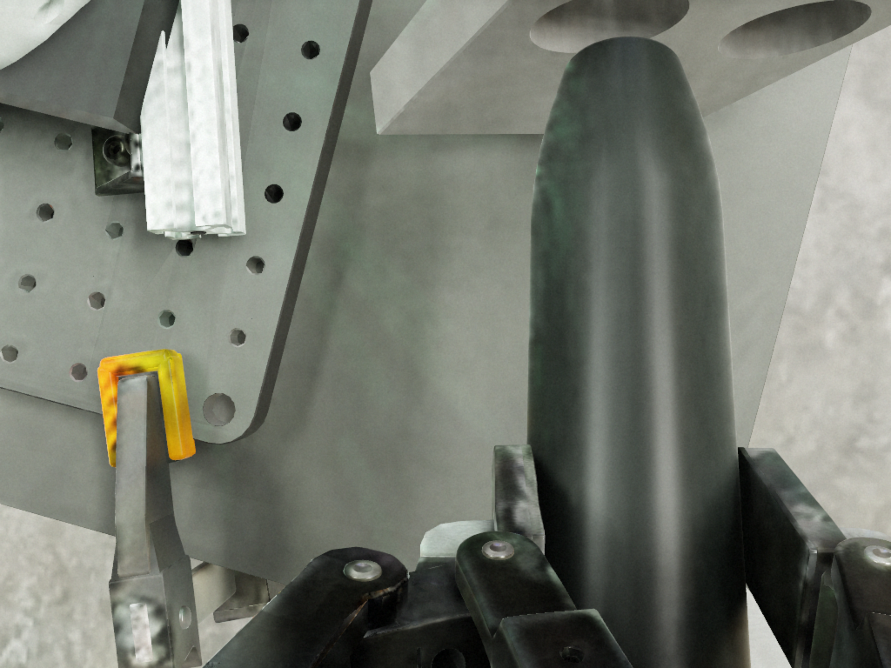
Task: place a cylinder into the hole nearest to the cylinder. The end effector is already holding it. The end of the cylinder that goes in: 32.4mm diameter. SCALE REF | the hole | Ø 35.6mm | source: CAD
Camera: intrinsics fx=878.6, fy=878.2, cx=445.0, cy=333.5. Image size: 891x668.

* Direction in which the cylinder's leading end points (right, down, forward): [0.04, -0.95, 0.30]
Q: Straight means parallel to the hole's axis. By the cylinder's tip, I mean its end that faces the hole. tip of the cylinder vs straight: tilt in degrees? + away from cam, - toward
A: +16°
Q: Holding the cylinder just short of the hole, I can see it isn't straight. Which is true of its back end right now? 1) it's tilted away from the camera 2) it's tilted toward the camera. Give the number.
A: 2
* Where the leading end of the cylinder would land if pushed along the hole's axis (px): (614, 13)
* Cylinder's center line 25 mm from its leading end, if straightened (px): (635, 179)
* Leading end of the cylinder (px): (621, 67)
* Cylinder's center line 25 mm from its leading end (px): (623, 169)
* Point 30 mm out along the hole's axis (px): (624, 153)
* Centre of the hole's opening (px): (608, 22)
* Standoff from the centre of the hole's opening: 12.2 mm
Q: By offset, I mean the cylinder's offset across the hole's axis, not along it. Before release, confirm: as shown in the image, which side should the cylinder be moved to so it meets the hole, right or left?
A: Left
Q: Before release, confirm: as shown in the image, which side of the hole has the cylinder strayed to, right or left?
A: Right
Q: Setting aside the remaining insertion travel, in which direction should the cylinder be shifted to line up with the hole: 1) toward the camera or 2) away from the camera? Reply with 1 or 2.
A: 2
